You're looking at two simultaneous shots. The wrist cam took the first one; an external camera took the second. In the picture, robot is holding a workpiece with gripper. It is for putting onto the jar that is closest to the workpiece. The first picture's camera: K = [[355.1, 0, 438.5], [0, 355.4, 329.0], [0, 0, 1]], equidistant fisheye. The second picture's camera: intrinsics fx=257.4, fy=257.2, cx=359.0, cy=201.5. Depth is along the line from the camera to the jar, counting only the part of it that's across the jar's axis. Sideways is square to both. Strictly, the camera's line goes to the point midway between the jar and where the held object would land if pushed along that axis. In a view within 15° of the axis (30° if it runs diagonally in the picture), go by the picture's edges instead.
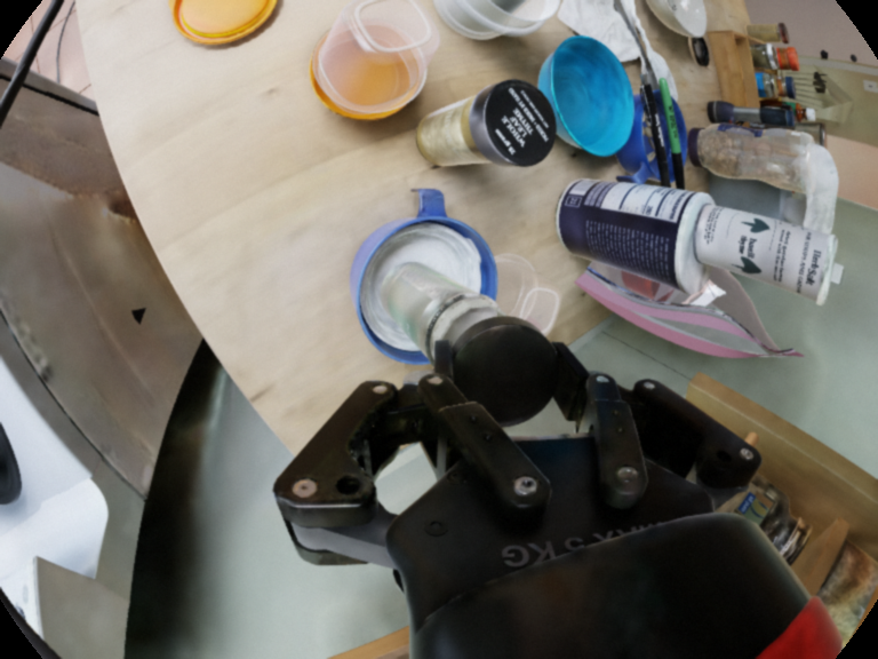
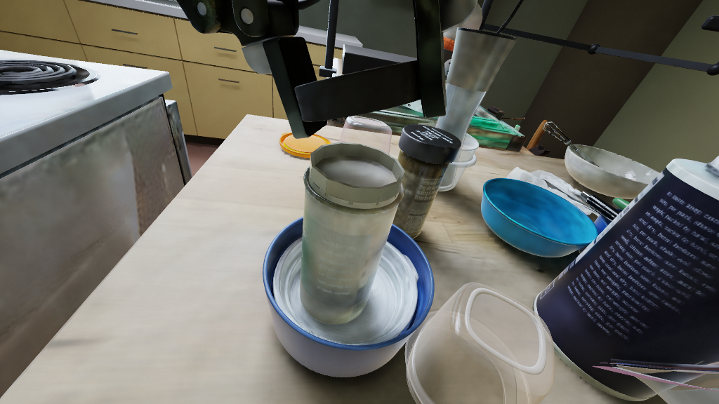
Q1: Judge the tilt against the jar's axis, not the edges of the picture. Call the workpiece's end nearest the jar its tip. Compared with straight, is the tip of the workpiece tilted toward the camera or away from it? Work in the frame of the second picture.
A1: The tip is tilted 10° toward the camera.

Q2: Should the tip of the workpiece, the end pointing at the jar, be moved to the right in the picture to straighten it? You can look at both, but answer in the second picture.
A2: No

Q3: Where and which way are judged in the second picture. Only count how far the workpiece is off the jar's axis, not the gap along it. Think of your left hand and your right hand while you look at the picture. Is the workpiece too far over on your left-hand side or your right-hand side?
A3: It's too far over on the left-hand side.
